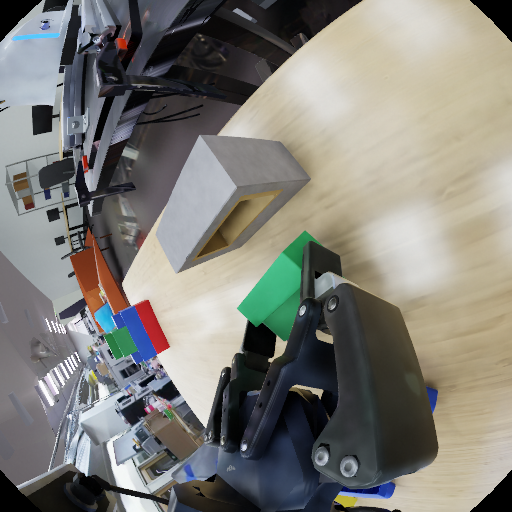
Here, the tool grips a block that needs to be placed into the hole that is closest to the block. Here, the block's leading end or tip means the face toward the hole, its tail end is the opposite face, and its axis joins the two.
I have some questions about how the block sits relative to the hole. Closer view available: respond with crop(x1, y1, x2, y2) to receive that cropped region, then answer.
crop(160, 110, 360, 310)
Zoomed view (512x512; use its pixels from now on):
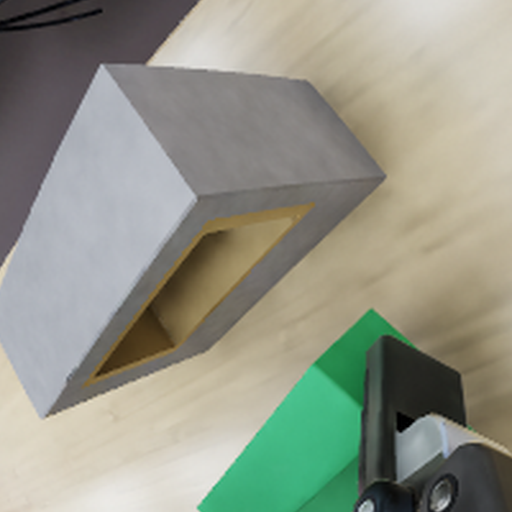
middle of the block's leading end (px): (277, 415)
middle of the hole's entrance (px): (187, 302)
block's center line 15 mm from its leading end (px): (323, 457)
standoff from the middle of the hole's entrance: 37.0 mm
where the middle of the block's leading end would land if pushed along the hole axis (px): (197, 292)
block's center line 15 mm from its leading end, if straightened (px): (310, 467)
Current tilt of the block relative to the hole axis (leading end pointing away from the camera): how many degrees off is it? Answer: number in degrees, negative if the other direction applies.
1
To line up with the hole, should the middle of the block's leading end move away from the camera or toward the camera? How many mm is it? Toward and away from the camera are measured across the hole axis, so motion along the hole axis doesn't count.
Can't tell exactly from this view: probably between 5.0 mm toward and 6.0 mm away. I'd look again from closer, or from another side.
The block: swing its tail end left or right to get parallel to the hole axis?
left
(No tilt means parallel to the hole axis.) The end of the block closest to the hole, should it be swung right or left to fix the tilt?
It should be swung right.
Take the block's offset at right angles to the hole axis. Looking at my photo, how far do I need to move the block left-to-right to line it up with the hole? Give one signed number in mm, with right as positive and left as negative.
-3.5 mm
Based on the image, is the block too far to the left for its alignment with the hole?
No
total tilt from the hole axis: 15°
